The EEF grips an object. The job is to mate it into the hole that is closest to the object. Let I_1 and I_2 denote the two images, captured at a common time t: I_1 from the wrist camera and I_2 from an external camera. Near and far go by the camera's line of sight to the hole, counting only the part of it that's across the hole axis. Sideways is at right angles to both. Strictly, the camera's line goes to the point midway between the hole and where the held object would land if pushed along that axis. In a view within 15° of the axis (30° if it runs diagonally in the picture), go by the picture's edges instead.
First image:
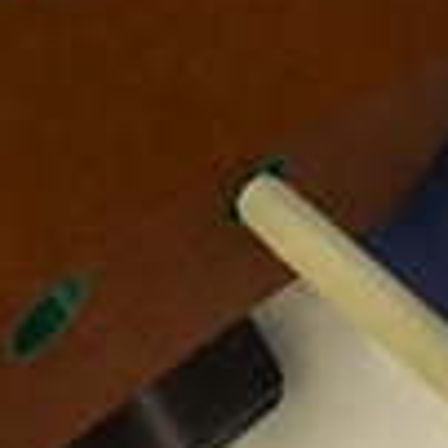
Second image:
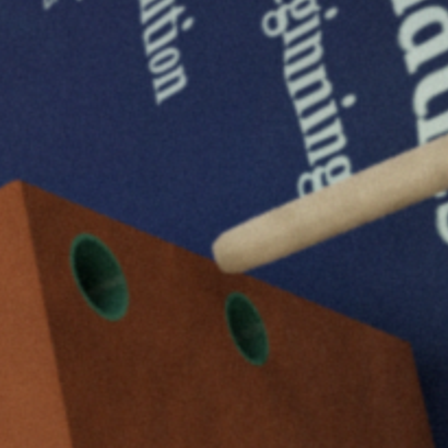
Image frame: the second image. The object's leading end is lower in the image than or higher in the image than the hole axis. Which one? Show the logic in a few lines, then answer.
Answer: Leading end at x=221, y=257, hole at x=247, y=328
Gap along the axis ≈ 2.3 mm
Pushed straight in, it lands at x=203, y=265
Its miss has a component of 75.6 px up in the image
Scale that way ≈ 9.61 px/mm
Offset = 75.6 / 9.61 = 7.9 mm
So: Higher

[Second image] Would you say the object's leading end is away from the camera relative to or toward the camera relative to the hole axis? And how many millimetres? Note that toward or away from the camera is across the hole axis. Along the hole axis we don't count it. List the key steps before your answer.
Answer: The second image: leading end at x=221, y=257, hole at x=247, y=328
The first image: leading end at x=249, y=190, hole at x=254, y=190
Let g be the gap along the axis, d the offset away from the second image's camera, and s the offset downward in the second image
s ≈ -7.9 mm
In the second image it looks 0.2 mm out along the axis: 0.9 g + 0.44 d + 0.01 s = 0.2
In the first image it looks 0.2 mm across the axis (down is positive): -0.91 d + 0.41 s = 0.2
Solving: g = 2.2 mm, d = -3.8 mm
So: Toward, 3.8 mm

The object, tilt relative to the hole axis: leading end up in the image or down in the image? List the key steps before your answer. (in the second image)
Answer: Leading end at x=221, y=257
10 mm back along its center line: x=306, y=221
If it were straight, that would be at x=302, y=219
The difference has a component of 3.3 px down in the image
At about 10.28 px/mm, that's 3.3 / 10.28 = 0.3 mm
Its rear end leans asin(0.3 / 10) = 2° that way, so its leading end points up in the image
So: Up

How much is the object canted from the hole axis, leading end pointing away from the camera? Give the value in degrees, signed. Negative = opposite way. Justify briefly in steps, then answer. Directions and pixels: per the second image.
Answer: If it were straight, the object would be seen about 64° from end-on
It's seen about 68° from end-on
Its rear end leans 68 - 64 = 4° away from the camera, so its leading end points toward the camera
So: -4

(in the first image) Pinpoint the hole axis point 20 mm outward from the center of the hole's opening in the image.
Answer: x=414, y=346

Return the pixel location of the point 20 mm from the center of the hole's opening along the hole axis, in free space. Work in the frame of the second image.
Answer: x=412, y=258

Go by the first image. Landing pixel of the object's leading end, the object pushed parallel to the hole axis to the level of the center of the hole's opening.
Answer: x=231, y=171
